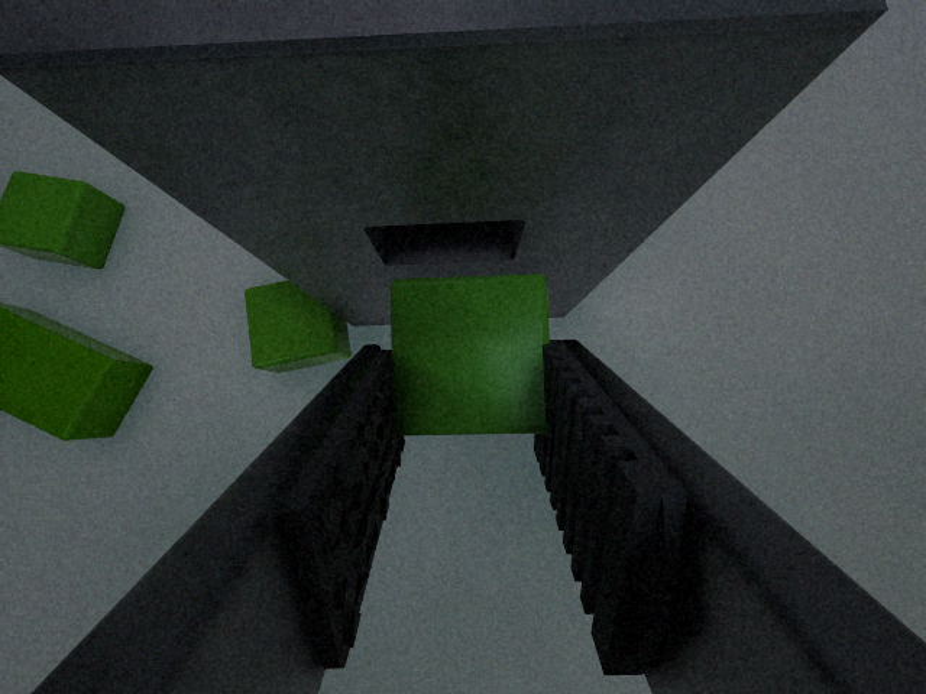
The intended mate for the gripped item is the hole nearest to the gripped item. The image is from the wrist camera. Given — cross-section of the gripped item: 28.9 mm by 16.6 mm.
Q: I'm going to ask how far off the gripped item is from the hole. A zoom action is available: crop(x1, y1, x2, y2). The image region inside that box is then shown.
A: crop(330, 130, 680, 480)
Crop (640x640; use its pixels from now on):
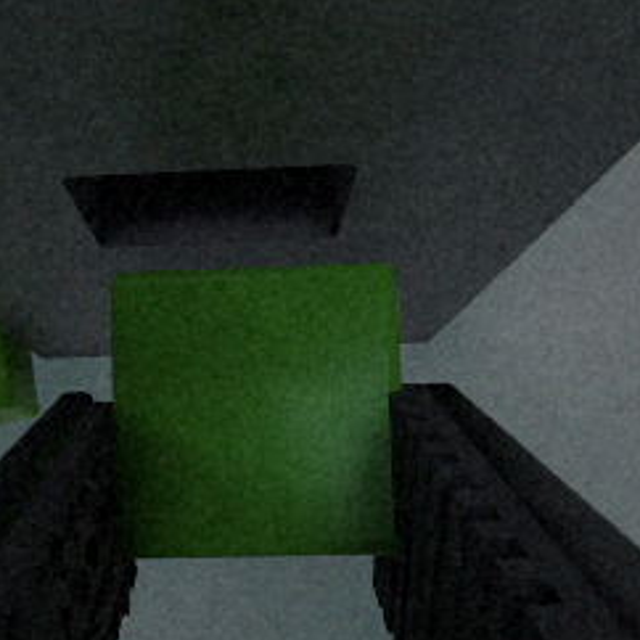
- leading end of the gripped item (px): [254, 283]
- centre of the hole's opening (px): [214, 211]
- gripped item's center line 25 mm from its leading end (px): [260, 509]
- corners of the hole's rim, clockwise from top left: [59, 177], [359, 163], [336, 237], [100, 248]
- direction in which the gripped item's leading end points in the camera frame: [-0.02, -1.00, 0.07]
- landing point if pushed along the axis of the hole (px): [251, 215]
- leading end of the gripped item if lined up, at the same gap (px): [216, 280]
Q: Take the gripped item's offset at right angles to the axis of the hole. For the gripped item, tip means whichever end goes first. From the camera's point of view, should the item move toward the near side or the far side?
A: Toward the near side.
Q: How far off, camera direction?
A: 1.5 mm too far from the camera.
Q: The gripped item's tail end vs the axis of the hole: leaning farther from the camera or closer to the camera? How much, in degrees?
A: farther, 6 degrees
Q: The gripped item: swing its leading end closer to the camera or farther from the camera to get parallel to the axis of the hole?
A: farther
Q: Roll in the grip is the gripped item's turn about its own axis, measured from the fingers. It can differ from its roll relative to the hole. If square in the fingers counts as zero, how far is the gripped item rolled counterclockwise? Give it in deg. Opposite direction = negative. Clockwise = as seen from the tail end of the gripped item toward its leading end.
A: 2
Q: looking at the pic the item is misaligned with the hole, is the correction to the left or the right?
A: to the left
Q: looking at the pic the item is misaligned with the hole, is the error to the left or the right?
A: to the right
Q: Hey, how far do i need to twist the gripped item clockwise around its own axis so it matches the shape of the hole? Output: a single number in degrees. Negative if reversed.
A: 2
